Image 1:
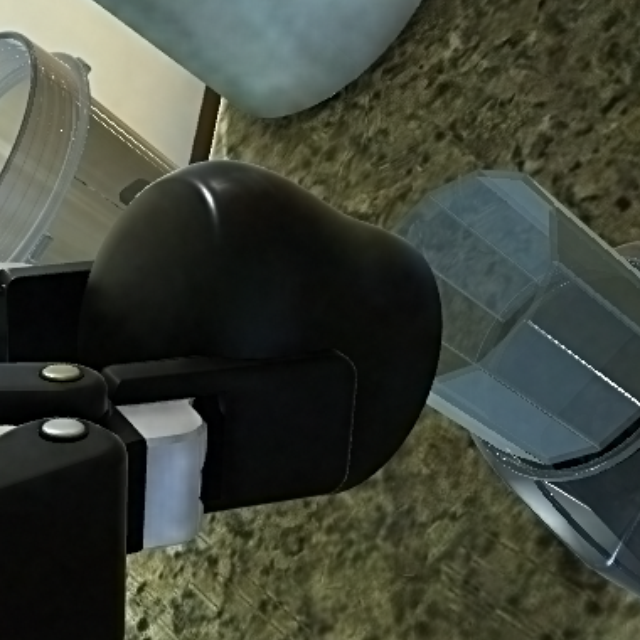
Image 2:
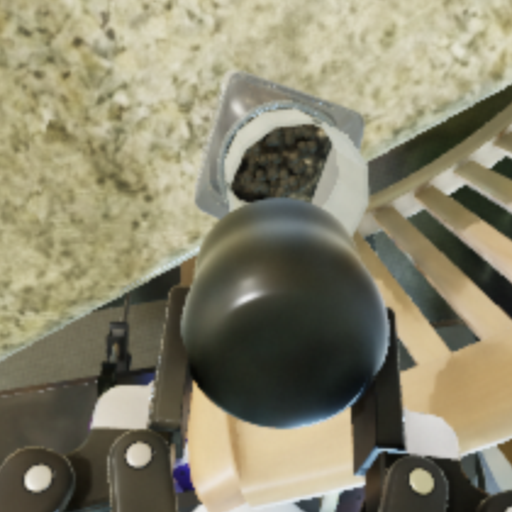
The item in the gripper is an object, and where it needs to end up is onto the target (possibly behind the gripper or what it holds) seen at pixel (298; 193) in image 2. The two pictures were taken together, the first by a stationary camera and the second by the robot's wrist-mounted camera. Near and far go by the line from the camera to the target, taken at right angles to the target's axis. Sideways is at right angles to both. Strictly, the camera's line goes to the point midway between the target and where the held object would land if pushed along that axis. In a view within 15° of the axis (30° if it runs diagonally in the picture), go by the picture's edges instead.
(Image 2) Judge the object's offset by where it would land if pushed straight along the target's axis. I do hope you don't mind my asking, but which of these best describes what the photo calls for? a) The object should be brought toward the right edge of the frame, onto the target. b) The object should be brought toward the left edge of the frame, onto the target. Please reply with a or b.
a
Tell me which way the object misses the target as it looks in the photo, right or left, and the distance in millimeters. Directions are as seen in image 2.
Left, 14.3 millimeters
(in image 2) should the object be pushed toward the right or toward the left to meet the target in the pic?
toward the right
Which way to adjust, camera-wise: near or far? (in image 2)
Near.
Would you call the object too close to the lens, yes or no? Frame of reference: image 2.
No
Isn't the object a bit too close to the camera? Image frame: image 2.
No
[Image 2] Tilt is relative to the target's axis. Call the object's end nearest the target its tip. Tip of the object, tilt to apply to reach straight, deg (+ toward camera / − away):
-8°
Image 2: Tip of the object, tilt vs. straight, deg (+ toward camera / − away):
8°
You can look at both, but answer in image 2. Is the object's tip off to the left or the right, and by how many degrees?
The right, 6°
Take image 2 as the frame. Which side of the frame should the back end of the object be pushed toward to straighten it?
Right
